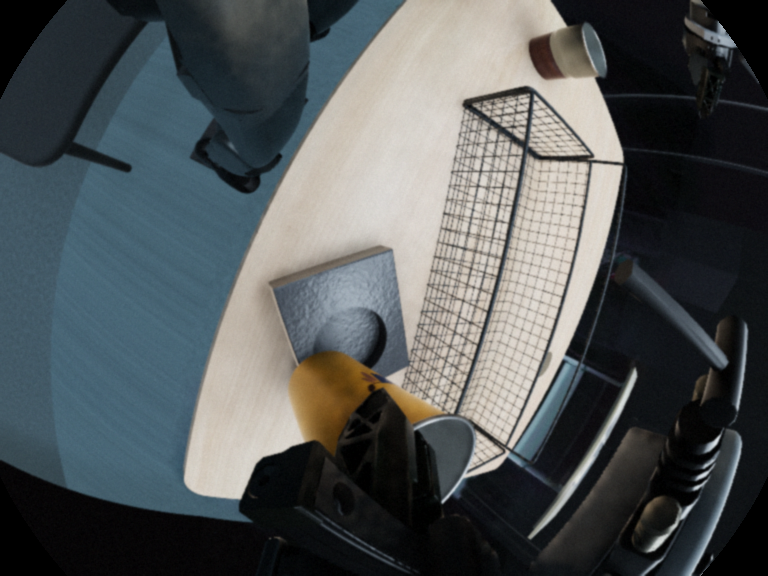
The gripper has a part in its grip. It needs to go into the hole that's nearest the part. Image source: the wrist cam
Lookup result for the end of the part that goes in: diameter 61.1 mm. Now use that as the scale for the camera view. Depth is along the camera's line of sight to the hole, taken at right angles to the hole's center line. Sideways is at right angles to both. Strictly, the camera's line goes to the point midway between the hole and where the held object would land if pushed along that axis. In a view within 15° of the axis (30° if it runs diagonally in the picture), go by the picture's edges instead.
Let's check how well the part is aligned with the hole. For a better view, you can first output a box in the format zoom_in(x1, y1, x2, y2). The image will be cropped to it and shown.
zoom_in(200, 250, 440, 490)
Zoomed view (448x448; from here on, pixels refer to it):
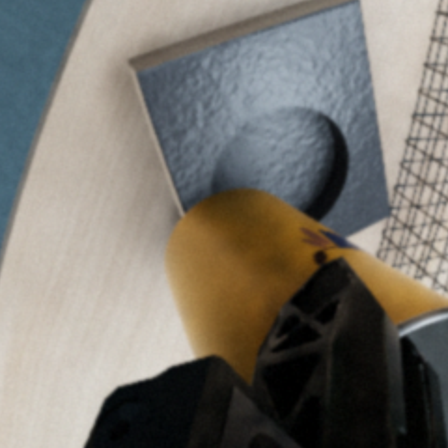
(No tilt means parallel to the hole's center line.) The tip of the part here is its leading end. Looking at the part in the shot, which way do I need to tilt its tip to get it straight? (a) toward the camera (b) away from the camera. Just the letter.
a
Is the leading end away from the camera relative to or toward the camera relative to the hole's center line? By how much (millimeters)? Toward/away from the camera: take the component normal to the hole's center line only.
away, 10.6 mm
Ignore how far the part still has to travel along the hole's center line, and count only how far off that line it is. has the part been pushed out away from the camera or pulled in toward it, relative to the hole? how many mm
pushed out away from the camera, 10.6 mm
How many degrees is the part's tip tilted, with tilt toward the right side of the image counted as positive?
-3°
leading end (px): (232, 252)
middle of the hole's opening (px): (283, 178)
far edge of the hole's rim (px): (316, 223)
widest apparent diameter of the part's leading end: 140 px
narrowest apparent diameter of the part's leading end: 114 px
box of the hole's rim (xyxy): [211, 106, 348, 243]
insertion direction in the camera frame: [-0.51, -0.27, 0.82]
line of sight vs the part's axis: 36°
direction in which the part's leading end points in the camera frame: [-0.53, -0.20, 0.82]
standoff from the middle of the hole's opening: 3.8 mm
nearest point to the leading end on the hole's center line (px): (287, 182)
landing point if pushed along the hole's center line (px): (229, 247)
